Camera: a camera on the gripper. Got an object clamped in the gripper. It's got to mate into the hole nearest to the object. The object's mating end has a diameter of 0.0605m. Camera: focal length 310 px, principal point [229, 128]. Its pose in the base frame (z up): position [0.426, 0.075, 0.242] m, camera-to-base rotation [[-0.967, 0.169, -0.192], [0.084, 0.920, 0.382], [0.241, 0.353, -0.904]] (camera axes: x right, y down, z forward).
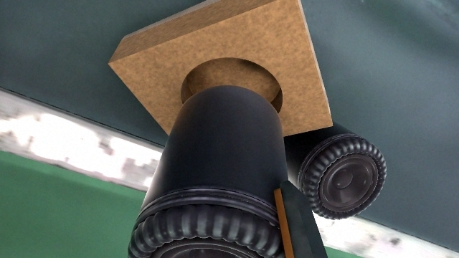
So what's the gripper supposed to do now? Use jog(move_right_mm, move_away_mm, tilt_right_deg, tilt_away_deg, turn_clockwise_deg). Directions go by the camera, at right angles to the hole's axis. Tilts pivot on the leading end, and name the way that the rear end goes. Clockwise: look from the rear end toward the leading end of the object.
jog(-0.5, -4.5, 1, 11, 0)
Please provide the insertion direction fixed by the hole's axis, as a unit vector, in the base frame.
[-0.33, -0.41, -0.85]
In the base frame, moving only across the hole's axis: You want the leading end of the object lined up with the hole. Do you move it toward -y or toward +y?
-y
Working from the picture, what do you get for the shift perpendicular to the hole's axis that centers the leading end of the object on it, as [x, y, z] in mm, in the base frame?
[0.3, -4.1, 1.9]
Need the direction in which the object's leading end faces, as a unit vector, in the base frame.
[-0.33, -0.24, -0.91]
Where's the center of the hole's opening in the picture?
[231, 100]
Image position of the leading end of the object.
[228, 128]
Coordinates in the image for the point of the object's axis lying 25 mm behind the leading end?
[225, 157]
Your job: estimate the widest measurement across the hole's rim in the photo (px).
102
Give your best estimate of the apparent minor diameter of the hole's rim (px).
76
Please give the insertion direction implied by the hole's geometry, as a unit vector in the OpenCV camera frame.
[0.08, -0.74, 0.67]
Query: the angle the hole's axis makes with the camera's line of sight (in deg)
42
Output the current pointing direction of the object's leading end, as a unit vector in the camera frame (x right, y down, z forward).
[0.08, -0.60, 0.80]
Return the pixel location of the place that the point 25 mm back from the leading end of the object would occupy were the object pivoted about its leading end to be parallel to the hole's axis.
[225, 163]
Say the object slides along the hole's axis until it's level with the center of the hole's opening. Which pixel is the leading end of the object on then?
[231, 105]
